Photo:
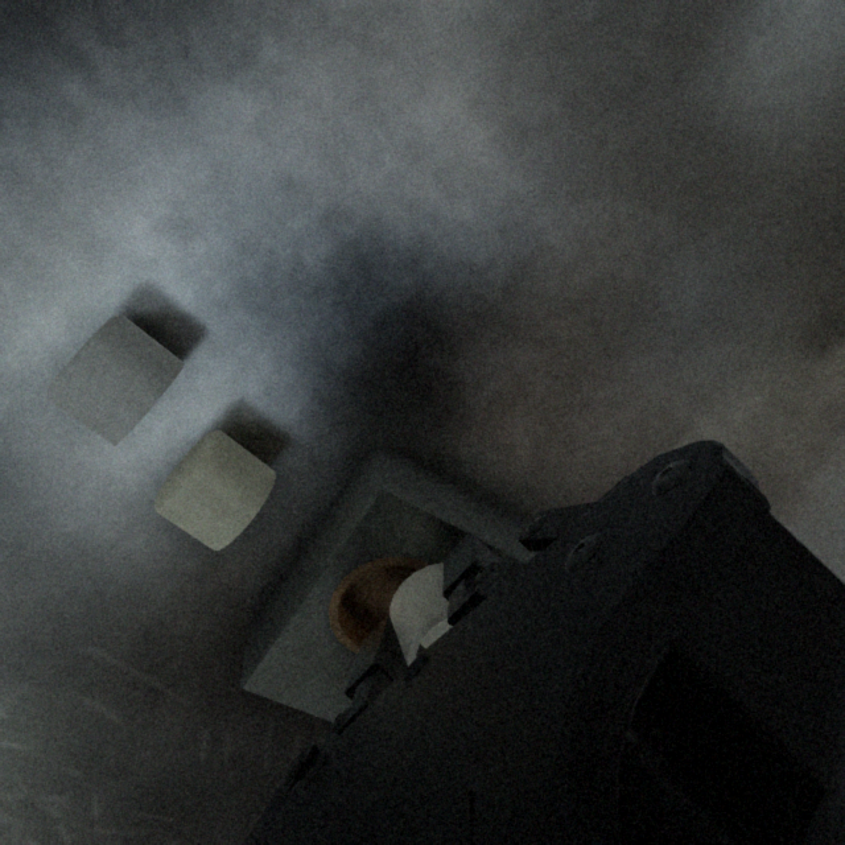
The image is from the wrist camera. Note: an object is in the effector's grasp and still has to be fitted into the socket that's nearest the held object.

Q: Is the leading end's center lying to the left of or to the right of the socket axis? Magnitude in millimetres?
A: 8.5 mm right

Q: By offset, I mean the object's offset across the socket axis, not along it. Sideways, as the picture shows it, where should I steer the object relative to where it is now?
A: Further left

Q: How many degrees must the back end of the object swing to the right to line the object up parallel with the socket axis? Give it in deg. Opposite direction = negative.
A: -8

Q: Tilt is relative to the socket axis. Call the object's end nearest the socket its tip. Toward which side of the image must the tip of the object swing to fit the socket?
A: Right

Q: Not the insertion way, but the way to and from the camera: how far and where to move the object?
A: 2.4 mm farther from the camera

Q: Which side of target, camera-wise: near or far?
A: Near.
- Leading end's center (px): (436, 601)
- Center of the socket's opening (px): (392, 610)
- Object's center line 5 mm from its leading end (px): (443, 618)
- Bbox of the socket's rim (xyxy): [338, 565, 446, 652]
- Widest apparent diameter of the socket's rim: 109 px
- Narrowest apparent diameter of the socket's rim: 87 px
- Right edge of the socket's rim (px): (446, 598)
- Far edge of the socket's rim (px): (401, 651)
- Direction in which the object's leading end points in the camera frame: [-0.27, -0.36, 0.89]
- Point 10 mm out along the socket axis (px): (398, 645)
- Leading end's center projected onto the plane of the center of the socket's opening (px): (433, 591)
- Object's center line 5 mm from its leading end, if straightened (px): (440, 619)
